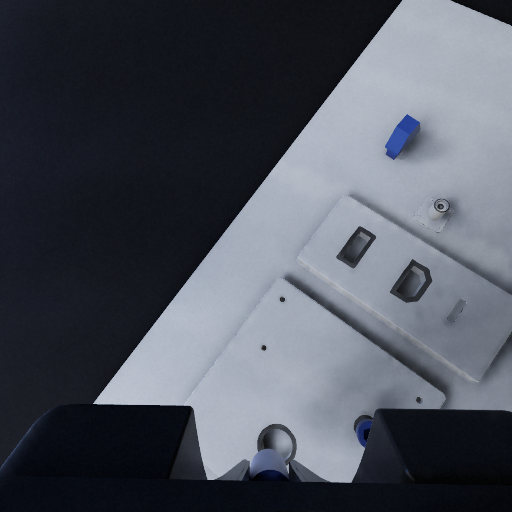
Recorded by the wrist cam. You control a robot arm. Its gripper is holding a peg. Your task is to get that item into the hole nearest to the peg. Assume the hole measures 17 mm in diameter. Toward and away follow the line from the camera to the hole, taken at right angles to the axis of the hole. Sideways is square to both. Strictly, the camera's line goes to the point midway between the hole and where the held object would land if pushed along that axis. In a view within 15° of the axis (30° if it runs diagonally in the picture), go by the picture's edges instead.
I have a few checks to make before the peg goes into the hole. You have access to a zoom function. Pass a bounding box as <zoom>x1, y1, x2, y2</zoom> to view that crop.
<zoom>190, 382, 320, 512</zoom>
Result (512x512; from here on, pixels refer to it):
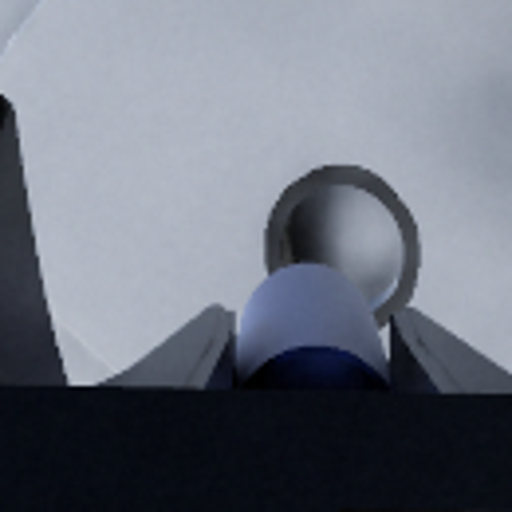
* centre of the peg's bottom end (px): (307, 340)
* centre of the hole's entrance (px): (341, 251)
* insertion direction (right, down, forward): [0.16, 0.23, 0.96]
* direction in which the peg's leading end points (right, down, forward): [0.01, 0.34, 0.94]
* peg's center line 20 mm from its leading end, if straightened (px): (282, 403)
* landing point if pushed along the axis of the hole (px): (341, 256)
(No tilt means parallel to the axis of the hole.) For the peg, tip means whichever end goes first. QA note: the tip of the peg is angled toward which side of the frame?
Left
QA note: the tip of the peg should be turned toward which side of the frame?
Right
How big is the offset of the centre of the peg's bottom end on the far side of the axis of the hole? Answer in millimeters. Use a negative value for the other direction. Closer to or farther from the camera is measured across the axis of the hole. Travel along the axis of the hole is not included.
1
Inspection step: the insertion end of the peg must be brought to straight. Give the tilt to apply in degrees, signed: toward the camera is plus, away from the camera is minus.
9°
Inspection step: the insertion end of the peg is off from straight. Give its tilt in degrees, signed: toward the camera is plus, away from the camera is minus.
-9°
